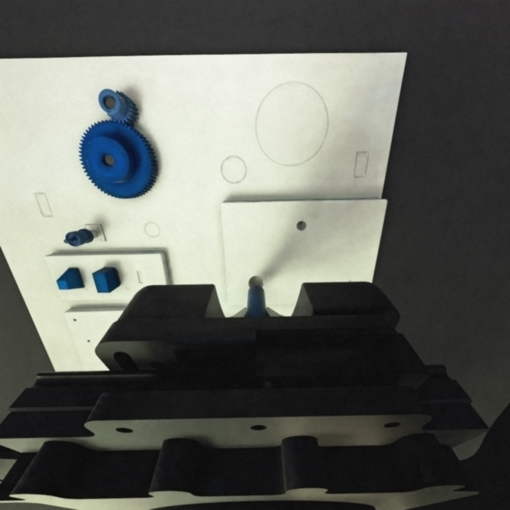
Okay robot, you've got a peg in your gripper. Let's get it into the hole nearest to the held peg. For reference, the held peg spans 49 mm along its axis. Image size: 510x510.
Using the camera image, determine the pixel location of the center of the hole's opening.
[255, 283]
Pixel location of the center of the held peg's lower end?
[256, 292]
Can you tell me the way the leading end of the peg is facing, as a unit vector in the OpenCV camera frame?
[0.00, -0.34, 0.94]
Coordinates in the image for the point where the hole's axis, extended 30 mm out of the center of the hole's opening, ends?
[256, 298]
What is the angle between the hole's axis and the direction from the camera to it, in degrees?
26
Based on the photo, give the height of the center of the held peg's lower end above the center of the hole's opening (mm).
15.2
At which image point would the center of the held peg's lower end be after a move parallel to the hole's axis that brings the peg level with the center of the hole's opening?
[256, 285]
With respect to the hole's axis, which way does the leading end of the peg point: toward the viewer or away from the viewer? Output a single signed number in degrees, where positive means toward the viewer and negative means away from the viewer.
2
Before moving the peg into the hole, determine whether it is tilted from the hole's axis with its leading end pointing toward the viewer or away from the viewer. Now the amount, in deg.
2° toward
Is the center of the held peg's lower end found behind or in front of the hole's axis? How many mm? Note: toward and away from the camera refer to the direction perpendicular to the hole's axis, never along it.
1.9 mm behind
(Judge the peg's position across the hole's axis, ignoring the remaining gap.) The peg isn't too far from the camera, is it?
Yes, it is.
